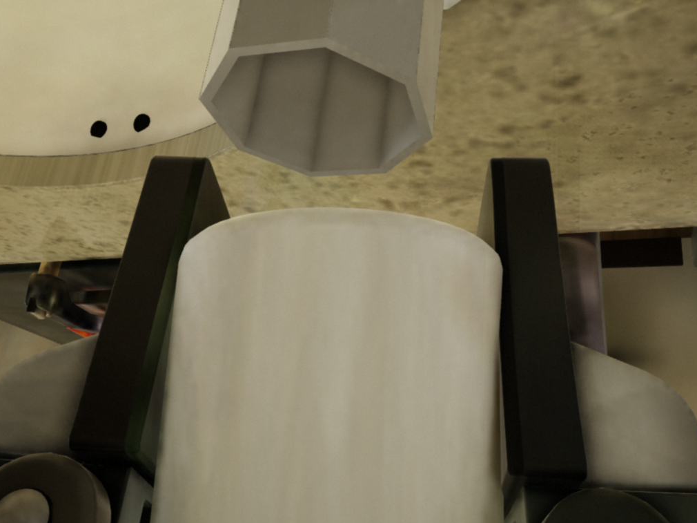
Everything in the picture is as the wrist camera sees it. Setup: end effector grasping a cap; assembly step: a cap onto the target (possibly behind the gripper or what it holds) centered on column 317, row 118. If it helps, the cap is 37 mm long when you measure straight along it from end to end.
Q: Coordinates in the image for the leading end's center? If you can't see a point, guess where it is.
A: (342, 255)
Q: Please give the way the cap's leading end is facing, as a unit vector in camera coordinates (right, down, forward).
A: [0.03, -0.96, 0.28]
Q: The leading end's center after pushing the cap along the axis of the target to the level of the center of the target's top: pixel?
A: (361, 112)
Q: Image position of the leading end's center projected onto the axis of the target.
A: (295, 258)
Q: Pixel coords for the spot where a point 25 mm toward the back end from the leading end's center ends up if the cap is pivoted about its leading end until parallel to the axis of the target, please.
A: (312, 487)
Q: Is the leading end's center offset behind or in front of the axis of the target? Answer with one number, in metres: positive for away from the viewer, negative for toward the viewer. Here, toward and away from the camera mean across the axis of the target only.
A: -0.0028
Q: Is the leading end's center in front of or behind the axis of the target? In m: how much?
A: In front, 0.0028 m
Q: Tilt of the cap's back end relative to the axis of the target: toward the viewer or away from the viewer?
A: Away
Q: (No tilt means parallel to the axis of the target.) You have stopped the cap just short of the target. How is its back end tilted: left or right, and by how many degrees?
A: Right, 6°
